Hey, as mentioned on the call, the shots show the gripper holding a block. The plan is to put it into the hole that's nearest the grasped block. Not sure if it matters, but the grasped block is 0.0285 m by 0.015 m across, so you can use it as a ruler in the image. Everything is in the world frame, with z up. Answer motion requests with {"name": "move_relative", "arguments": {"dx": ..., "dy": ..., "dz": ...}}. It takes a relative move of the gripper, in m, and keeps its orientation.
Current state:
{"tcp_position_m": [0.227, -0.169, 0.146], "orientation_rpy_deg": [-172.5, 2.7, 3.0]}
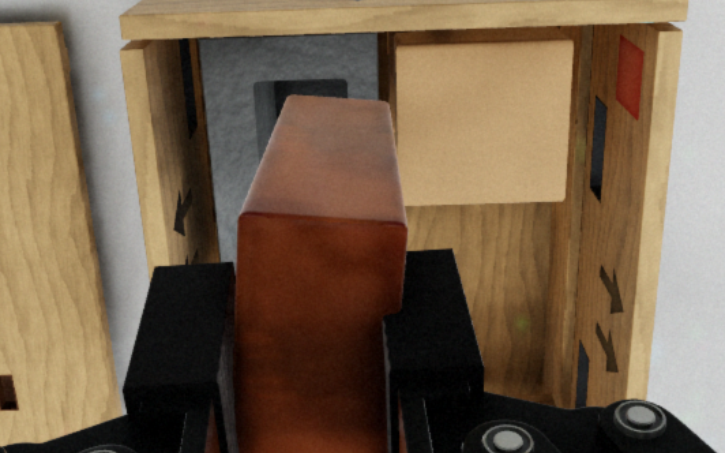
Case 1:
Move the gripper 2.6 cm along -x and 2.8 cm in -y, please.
{"name": "move_relative", "arguments": {"dx": -0.026, "dy": -0.028, "dz": 0.000}}
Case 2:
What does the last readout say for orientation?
[-172.5, 2.7, 3.0]
